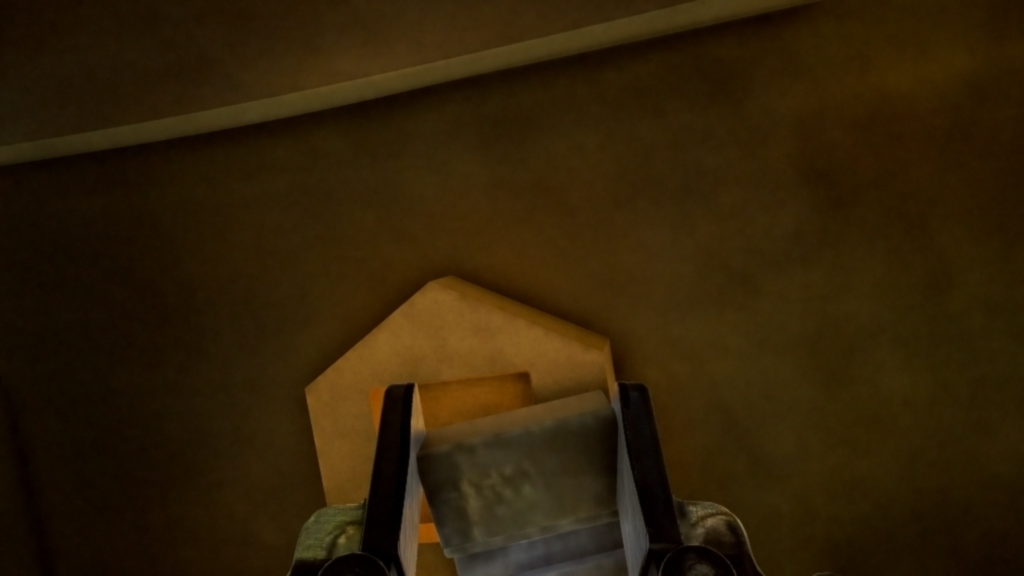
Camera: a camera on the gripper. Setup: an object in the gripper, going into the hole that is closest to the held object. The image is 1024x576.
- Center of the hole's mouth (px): x=460, y=460
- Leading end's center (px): x=533, y=493
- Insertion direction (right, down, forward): [0.22, -0.11, 0.97]
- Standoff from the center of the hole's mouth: 10 mm
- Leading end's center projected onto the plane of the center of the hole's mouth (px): x=540, y=476
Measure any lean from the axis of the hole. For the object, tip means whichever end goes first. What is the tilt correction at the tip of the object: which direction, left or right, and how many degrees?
Right, 13°
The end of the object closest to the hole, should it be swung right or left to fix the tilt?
It should be swung right.
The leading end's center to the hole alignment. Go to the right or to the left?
Left
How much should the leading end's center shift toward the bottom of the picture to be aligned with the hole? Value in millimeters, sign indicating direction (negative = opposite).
-2
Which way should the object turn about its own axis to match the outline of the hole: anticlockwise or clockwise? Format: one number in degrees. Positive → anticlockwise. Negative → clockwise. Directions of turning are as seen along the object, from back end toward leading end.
-4
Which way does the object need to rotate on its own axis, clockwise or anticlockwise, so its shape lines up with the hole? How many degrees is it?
4 deg clockwise
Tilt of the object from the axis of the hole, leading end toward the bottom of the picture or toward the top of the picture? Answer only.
Down
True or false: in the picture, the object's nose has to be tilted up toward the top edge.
True
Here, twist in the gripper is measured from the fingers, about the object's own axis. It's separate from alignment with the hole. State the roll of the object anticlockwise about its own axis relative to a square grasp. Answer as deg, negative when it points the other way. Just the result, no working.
13
